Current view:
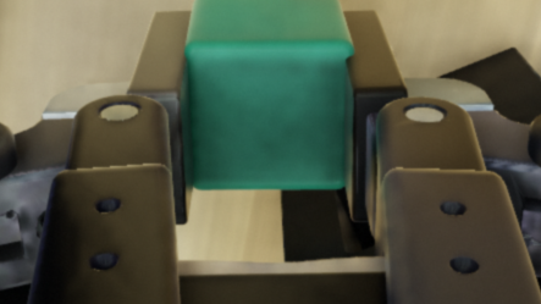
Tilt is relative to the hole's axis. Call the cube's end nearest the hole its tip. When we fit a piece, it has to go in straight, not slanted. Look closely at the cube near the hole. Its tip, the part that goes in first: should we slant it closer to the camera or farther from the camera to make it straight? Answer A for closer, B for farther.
A
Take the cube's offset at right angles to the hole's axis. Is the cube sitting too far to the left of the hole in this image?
Yes
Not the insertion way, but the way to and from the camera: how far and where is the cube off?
2.5 mm too close to the camera
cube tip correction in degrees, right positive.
23
